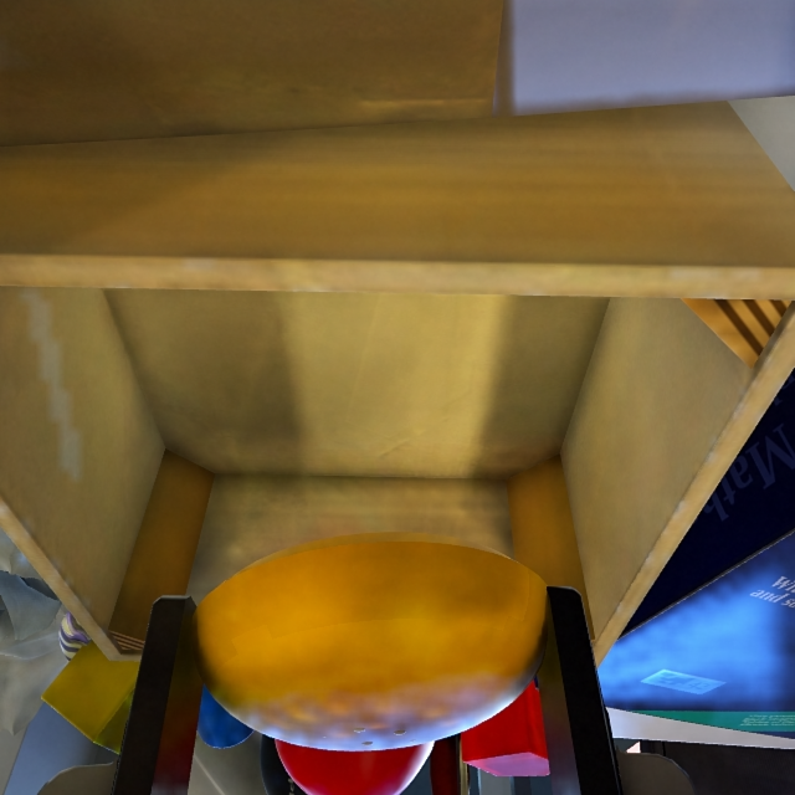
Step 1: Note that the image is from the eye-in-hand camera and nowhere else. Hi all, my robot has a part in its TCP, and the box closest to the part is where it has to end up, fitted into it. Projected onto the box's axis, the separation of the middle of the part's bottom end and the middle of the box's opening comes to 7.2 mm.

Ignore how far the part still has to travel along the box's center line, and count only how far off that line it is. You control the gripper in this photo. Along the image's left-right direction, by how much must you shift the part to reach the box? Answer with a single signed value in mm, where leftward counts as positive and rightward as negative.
+7 mm
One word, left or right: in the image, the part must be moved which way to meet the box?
left
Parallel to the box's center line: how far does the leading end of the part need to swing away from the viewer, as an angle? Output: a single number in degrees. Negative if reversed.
1.2
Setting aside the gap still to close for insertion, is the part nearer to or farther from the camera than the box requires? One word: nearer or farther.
farther
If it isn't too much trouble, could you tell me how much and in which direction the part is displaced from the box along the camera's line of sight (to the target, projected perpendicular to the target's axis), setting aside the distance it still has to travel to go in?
14 mm away from the camera
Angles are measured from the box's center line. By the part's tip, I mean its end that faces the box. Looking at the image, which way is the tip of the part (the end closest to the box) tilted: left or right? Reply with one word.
left
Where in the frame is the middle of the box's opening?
(341, 540)
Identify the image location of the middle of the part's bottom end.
(373, 609)
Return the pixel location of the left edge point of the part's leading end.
(208, 616)
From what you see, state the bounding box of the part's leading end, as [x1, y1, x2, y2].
[207, 527, 533, 666]
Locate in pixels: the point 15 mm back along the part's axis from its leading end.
(377, 685)
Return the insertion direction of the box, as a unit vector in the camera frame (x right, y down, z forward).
[0.02, -0.74, 0.67]
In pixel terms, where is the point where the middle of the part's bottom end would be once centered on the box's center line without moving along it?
(338, 574)
